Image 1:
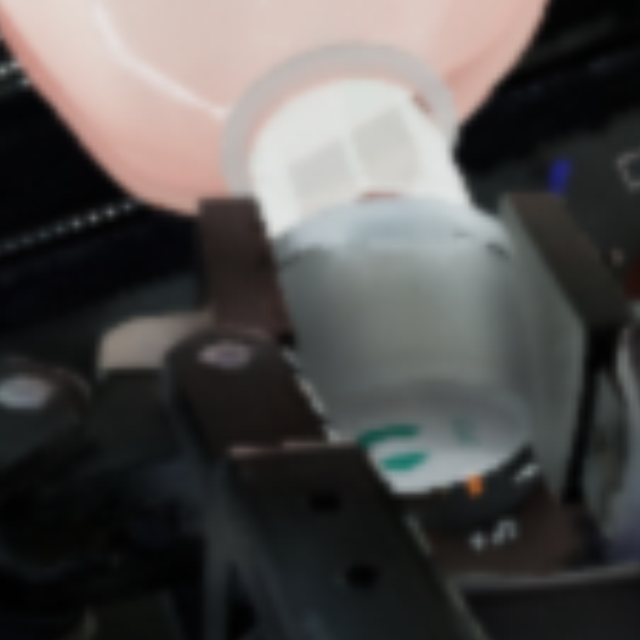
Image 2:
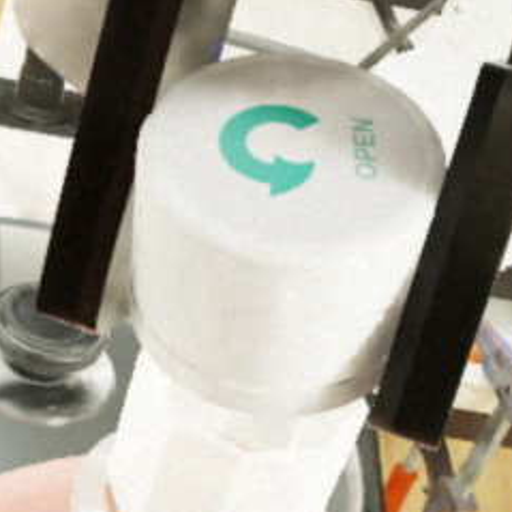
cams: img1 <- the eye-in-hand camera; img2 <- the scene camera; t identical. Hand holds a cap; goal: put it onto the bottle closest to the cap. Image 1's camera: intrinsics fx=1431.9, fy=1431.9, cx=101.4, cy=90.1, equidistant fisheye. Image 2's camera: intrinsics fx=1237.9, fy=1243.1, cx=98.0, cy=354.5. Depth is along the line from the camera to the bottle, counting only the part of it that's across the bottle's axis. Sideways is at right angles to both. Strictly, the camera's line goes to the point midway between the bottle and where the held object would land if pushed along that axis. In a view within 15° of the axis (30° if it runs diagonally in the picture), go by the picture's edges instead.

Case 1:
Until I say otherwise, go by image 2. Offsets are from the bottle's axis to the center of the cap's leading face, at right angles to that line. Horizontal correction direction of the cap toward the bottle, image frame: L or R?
R
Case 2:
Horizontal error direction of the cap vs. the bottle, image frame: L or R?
L
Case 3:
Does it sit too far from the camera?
Yes.
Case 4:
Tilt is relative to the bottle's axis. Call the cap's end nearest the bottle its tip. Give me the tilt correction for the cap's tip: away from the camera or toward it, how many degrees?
Toward the camera, 13°
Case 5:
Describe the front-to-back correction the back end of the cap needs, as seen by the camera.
Leaning away from the camera
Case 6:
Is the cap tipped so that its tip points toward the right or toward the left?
Its tip points toward the right.
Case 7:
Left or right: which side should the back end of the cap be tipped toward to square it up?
Right
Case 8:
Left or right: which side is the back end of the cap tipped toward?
Left
